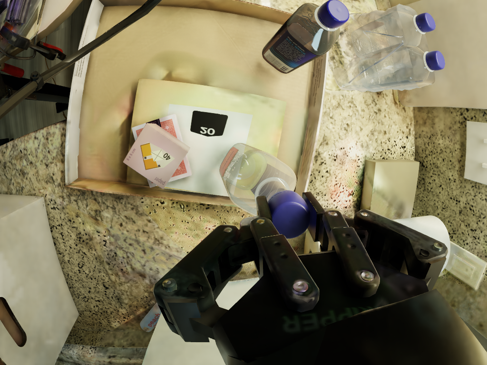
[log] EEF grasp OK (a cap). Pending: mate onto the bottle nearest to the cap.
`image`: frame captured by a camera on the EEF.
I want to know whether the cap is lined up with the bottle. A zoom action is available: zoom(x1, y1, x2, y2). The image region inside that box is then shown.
zoom(240, 150, 340, 250)
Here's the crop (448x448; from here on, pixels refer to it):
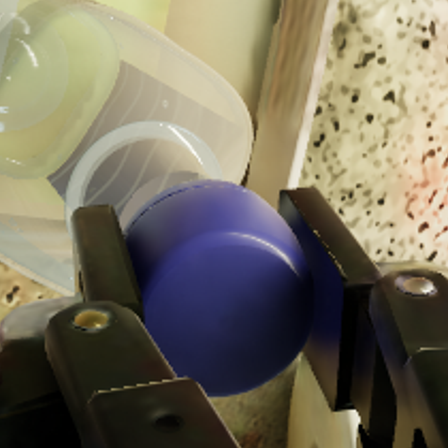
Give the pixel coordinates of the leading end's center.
(200, 258)
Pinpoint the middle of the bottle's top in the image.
(177, 232)
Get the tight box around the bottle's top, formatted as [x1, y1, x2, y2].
[117, 171, 234, 291]
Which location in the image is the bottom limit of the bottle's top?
(174, 291)
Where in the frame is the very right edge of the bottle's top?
(236, 228)
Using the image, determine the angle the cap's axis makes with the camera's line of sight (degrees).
28°
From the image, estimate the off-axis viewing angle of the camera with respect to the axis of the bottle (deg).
27°
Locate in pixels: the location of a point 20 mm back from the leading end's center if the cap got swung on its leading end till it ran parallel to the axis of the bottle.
(246, 304)
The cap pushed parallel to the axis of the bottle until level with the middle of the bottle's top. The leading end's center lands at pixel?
(168, 228)
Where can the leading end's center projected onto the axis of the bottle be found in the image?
(209, 263)
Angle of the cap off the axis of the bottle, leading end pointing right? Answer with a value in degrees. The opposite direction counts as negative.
10
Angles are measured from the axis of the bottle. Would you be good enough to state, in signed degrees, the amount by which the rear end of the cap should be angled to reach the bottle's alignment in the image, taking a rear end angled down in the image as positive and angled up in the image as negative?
-5°
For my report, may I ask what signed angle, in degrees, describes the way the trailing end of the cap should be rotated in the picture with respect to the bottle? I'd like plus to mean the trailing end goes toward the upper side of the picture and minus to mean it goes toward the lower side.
+5°
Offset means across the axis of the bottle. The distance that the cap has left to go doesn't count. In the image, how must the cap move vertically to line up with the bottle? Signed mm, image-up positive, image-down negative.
-1 mm
